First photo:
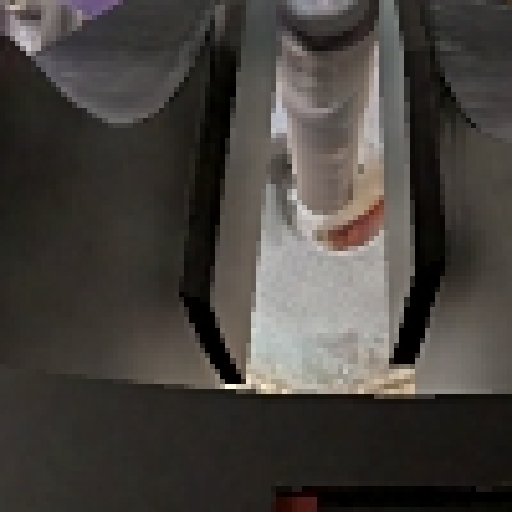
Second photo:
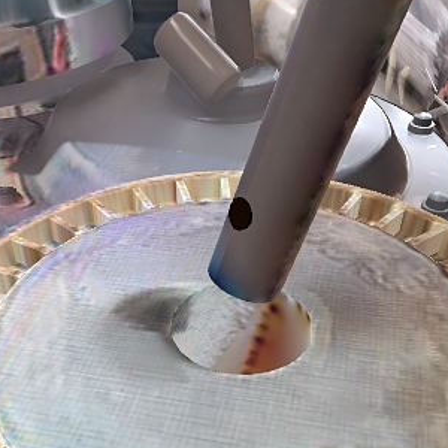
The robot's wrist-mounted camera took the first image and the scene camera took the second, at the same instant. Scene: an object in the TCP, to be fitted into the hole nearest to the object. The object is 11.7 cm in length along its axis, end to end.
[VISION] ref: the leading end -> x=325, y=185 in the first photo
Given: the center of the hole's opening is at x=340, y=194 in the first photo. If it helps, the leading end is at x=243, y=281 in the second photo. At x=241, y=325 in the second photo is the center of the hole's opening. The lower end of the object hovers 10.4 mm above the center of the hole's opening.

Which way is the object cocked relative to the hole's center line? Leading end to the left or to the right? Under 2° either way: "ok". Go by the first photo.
left

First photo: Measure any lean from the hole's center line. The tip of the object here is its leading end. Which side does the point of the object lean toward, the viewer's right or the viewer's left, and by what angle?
The viewer's left, 19°

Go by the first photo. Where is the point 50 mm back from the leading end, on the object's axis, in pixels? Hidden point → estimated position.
x=324, y=120

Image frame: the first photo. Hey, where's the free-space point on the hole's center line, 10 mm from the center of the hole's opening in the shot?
x=325, y=185

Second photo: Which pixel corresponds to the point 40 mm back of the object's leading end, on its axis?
x=333, y=61

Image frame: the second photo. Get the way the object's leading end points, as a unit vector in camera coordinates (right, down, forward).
[-0.32, 0.77, 0.54]

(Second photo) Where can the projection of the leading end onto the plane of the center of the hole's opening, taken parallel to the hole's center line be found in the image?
x=241, y=325

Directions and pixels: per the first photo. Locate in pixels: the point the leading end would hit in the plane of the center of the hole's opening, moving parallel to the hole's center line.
x=340, y=194

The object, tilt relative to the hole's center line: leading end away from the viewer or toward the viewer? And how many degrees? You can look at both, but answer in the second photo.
toward, 8°

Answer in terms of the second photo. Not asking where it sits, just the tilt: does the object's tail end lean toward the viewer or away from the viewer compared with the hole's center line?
away
